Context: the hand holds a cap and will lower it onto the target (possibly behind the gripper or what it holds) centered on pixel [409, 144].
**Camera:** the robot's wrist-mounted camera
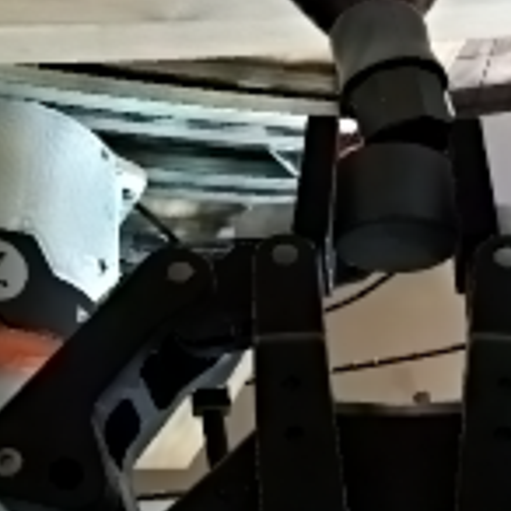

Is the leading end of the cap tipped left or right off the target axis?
Right
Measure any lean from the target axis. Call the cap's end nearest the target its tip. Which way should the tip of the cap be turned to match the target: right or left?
Left
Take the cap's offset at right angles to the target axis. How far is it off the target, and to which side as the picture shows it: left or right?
4.9 mm to the left
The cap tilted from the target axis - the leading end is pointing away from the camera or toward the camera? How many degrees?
Away, 3°
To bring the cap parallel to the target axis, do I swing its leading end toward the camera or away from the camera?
Toward
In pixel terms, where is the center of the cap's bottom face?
[394, 175]
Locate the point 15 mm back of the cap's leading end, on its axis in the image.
[395, 234]
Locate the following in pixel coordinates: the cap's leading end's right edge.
[455, 170]
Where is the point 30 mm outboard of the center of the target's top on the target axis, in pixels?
[443, 262]
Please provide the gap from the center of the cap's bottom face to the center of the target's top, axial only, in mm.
6.4 mm
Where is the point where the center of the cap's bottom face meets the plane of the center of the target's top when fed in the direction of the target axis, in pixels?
[388, 151]
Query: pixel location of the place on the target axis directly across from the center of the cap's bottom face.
[415, 167]
